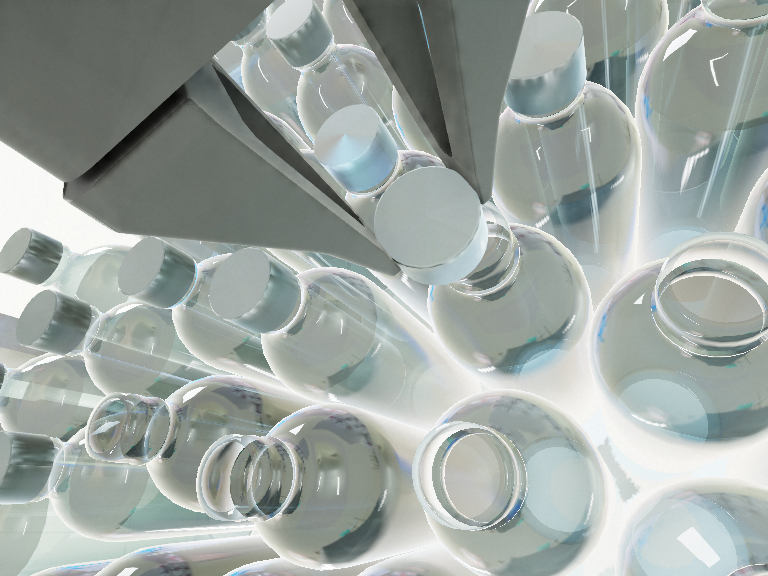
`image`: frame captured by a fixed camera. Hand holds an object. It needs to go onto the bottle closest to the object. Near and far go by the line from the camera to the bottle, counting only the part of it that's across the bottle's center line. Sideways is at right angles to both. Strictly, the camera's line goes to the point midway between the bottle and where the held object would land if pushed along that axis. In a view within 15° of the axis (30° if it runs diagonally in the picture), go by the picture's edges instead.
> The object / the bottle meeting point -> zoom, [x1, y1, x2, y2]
[330, 160, 550, 380]
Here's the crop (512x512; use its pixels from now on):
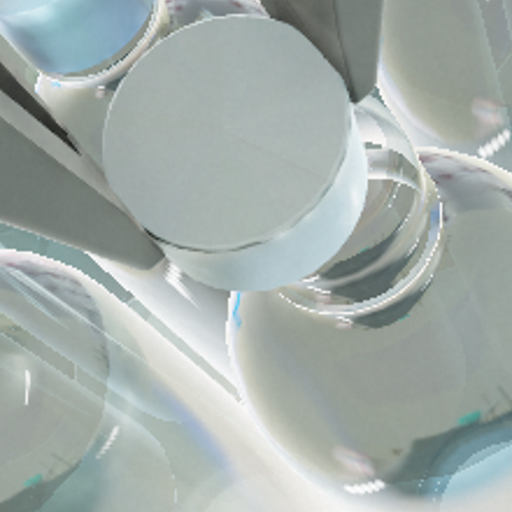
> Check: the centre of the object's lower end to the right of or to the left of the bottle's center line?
Left
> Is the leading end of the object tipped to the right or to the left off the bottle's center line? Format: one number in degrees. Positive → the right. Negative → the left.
-3
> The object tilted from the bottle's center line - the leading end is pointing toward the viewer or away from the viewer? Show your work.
If it were straight, the object would be seen about 35° from end-on
It's seen about 24° from end-on
Its top leans 35 - 24 = 11° toward the viewer, so its leading end points away from the viewer
Answer: Away
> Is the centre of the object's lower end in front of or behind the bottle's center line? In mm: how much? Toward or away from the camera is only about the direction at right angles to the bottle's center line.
In front, 1.0 mm
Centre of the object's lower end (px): [252, 182]
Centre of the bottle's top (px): [310, 168]
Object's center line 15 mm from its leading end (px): [224, 135]
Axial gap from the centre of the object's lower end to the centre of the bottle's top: 6.0 mm
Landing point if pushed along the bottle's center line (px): [268, 204]
